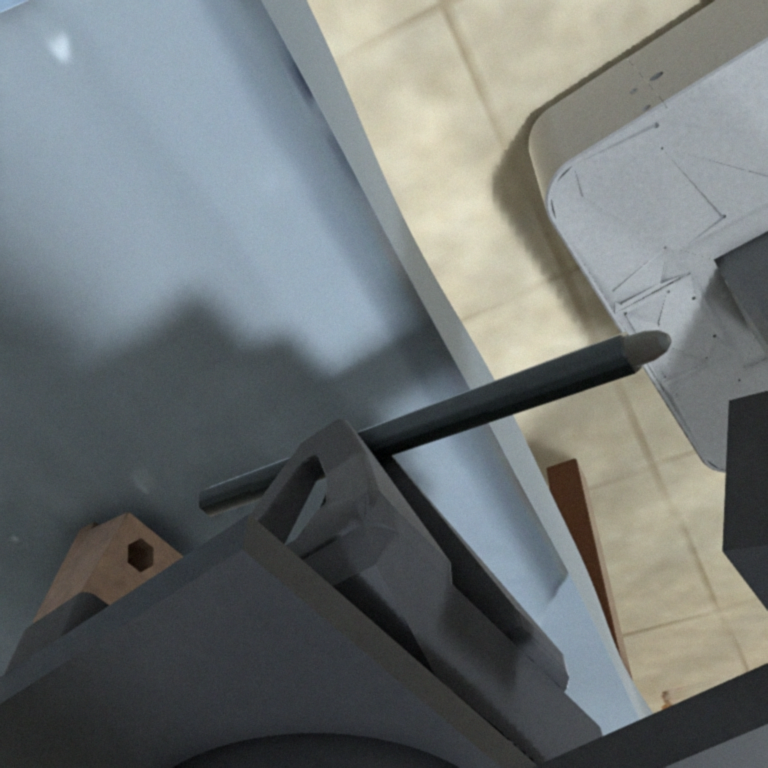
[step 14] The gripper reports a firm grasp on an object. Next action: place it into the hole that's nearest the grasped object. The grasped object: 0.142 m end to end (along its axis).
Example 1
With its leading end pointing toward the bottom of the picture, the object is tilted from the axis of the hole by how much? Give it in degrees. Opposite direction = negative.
-3

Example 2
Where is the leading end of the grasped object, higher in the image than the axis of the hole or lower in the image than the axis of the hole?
Higher

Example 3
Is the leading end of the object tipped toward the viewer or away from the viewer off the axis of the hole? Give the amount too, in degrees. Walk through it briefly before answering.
If it were straight, the object would be seen about 43° from end-on
It's seen about 38° from end-on
Its rear end leans 43 - 38 = 5° toward the viewer, so its leading end points away from the viewer
Answer: 5° away

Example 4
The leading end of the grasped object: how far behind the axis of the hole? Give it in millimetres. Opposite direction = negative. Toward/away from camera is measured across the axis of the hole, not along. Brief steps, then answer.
Leading end at (209, 502), hole at (140, 555)
Gap along the axis ≈ 42.4 mm
Pushed straight in, it lands at (124, 539)
Its miss has a component of 8.9 px toward the viewer
Scale that way ≈ 2.63 px/mm
Offset = 8.9 / 2.63 = 3.4 mm
Answer: -3.4
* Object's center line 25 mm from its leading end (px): (263, 482)
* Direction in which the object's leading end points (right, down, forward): [-0.74, 0.30, 0.61]
